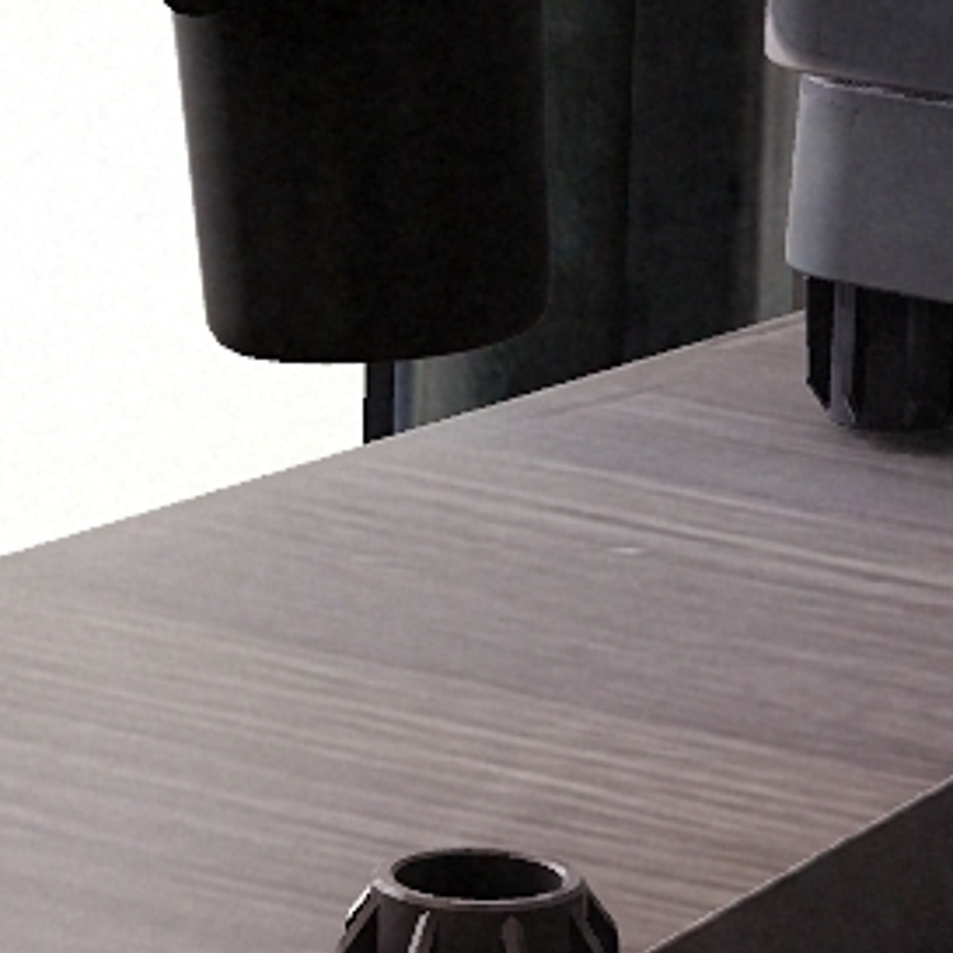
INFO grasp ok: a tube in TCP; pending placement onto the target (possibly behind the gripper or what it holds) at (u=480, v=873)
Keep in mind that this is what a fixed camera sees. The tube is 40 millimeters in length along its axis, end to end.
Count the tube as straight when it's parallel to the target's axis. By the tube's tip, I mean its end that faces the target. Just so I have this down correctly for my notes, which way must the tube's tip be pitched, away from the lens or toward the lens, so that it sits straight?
Away

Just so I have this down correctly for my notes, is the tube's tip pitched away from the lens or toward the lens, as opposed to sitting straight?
Toward

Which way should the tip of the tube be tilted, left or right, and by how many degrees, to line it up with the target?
Left, 5 degrees

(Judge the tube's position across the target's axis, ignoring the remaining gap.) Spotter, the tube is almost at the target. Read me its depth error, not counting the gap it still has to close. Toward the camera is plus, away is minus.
-3.6 mm

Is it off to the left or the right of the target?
left

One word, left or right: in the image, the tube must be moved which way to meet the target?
right
